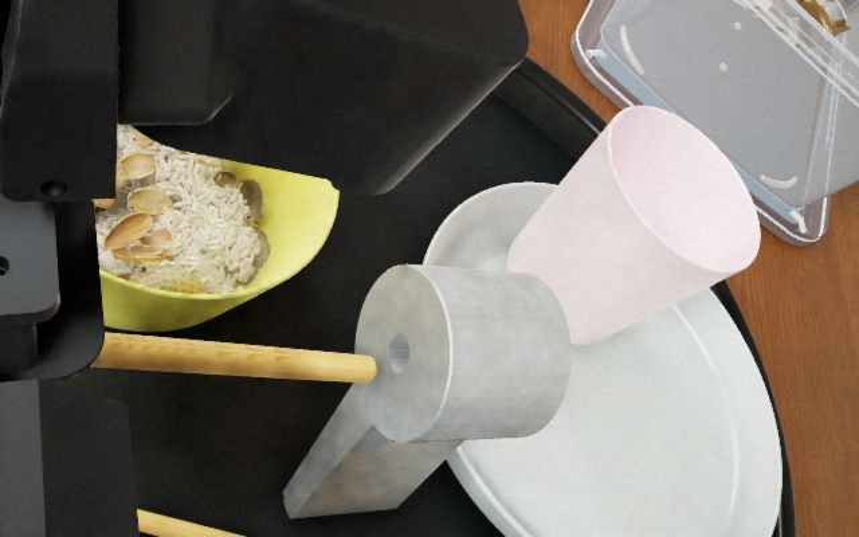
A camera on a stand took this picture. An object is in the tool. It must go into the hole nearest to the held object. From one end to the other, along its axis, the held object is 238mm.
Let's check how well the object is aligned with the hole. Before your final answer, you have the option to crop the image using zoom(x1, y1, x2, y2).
zoom(290, 290, 450, 450)
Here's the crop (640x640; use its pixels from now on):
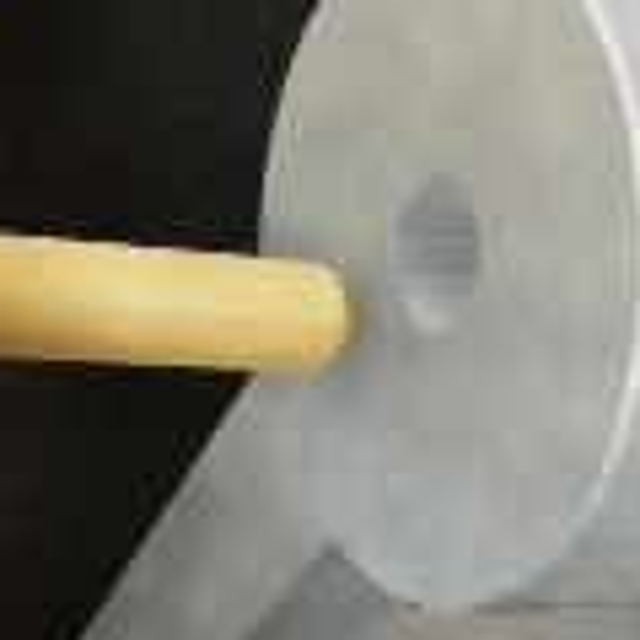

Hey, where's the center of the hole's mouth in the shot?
(436, 253)

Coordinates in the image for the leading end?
(324, 319)

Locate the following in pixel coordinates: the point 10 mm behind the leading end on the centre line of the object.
(199, 309)

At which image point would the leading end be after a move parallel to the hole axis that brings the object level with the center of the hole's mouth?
(456, 318)

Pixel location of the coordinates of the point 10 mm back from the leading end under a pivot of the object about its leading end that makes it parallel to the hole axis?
(191, 319)

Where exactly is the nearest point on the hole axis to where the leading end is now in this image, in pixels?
(305, 252)

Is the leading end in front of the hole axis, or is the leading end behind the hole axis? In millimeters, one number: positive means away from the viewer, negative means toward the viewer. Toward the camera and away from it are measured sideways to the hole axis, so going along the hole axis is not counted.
-2

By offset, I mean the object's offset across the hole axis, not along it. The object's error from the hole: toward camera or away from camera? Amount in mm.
Toward camera, 2 mm.

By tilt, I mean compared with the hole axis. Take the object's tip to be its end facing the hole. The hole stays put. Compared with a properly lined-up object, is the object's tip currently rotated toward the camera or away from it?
The tip is rotated 5° away from the camera.

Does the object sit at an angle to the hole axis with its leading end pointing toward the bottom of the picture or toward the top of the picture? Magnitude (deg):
down, 4°

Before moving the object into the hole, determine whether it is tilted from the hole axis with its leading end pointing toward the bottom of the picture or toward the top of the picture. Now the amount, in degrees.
down, 4°

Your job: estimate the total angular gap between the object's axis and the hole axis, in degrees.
6°
